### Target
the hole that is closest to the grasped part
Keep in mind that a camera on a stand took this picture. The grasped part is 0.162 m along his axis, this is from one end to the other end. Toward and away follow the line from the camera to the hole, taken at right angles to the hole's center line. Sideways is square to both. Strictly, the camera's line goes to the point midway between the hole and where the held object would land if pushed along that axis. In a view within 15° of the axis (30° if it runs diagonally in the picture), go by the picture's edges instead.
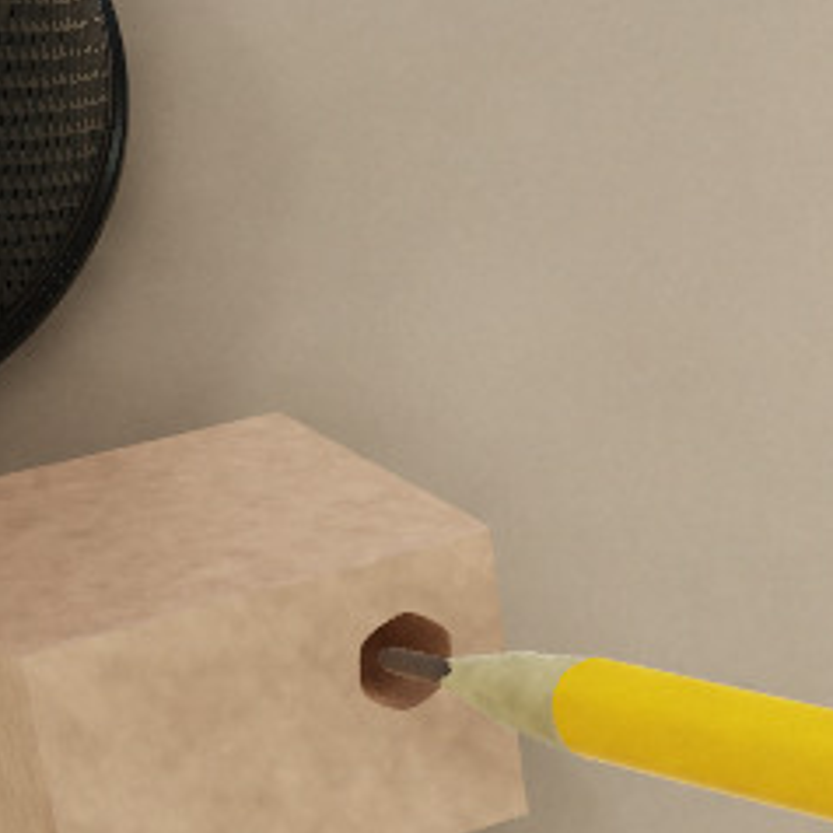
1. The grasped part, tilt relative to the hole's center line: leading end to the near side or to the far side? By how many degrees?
near side, 4°
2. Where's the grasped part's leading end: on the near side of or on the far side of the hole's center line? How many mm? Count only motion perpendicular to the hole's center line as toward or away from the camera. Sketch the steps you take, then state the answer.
Leading end at x=381, y=656, hole at x=405, y=661
Gap along the axis ≈ 2.9 mm
Pushed straight in, it lands at x=366, y=646
Its miss has a component of 40.9 px to the near side
Scale that way ≈ 11.13 px/mm
Offset = 40.9 / 11.13 = 3.7 mm
So: near side, 3.7 mm
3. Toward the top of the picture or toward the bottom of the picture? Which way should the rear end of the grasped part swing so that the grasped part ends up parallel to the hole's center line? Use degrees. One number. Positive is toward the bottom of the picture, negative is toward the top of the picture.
12
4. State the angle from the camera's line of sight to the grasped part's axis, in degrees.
36°
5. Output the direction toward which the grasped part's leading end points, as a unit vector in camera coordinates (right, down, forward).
[-0.75, -0.13, 0.65]
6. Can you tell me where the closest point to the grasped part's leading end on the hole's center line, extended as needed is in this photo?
x=421, y=672
